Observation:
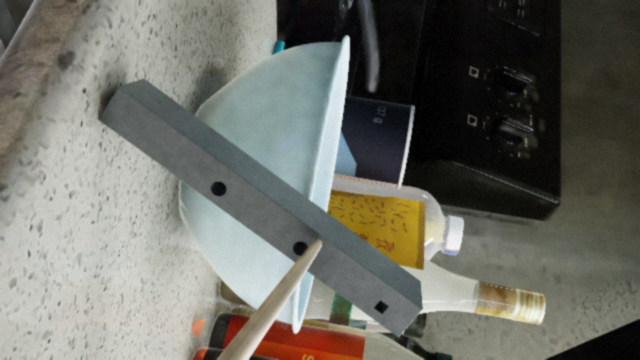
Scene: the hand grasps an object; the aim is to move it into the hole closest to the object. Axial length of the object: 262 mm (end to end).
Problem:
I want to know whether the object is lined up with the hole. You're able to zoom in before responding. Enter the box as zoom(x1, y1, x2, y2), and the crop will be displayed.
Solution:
zoom(270, 180, 370, 280)
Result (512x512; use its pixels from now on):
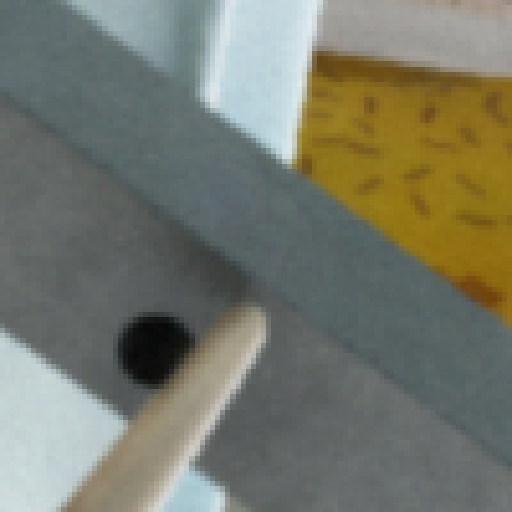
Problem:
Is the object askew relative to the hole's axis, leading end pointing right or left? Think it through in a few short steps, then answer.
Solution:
Leading end at [248, 319]
30 mm back along its center line: [160, 442]
If it were straight, that would be at [202, 463]
The difference has a component of 46.6 px left
At about 14.6 px/mm, that's 46.6 / 14.6 = 3.2 mm
Its tail end leans asin(3.2 / 30) = 6° that way, so its leading end points right
=> right
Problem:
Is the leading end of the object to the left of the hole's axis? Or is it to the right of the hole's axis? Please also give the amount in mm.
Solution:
5.8 mm right
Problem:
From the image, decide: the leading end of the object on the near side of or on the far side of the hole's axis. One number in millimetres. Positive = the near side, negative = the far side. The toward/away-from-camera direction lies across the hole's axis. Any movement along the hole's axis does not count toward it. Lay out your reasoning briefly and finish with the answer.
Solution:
Leading end at [248, 319], hole at [157, 351]
Gap along the axis ≈ 2.0 mm
Pushed straight in, it lands at [251, 311]
Its miss has a component of 69.4 px to the near side
Scale that way ≈ 12.2 px/mm
Offset = 69.4 / 12.2 = 5.7 mm
=> +5.7
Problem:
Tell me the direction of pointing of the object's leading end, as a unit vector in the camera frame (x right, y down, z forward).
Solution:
[0.20, -0.20, 0.96]
